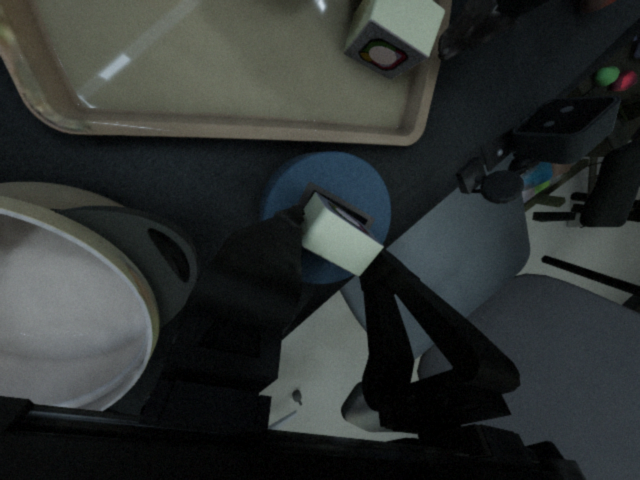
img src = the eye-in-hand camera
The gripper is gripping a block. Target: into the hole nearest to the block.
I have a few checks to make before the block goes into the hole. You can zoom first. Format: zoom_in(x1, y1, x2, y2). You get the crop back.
zoom_in(240, 140, 390, 290)
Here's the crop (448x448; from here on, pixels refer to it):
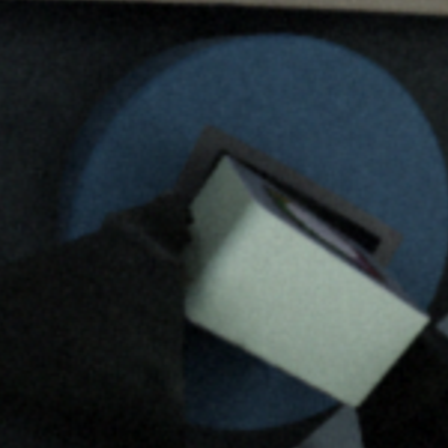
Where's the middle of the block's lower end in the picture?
(267, 245)
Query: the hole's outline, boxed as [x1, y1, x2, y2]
[157, 146, 383, 342]
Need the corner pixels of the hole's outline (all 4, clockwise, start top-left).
(220, 146), (383, 236), (323, 342), (157, 269)
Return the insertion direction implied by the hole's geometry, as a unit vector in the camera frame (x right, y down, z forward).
[-0.30, -0.33, 0.89]
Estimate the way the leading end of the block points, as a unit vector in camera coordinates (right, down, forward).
[-0.15, -0.40, 0.90]
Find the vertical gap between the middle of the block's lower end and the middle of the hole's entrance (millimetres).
4
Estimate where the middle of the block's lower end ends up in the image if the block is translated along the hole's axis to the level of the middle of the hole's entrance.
(261, 240)
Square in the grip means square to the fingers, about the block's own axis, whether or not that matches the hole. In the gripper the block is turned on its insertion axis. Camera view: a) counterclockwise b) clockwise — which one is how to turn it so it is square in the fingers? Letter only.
a
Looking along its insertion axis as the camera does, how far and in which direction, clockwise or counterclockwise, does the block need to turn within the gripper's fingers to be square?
It needs to turn 7° counterclockwise in the fingers.
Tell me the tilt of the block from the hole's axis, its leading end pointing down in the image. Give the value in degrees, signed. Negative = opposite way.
-3
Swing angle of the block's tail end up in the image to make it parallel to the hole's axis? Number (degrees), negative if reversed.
3
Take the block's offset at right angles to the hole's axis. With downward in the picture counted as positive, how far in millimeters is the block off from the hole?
-3 mm
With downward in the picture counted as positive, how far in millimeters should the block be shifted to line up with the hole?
+3 mm
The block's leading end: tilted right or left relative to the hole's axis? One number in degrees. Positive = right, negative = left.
9
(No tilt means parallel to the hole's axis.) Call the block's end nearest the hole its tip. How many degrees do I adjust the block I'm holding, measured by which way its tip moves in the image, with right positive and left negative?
-9°
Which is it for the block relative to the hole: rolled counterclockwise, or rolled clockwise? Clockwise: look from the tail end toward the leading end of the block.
clockwise
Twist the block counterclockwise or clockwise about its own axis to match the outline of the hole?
counterclockwise
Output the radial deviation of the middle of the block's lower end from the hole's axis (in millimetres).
4
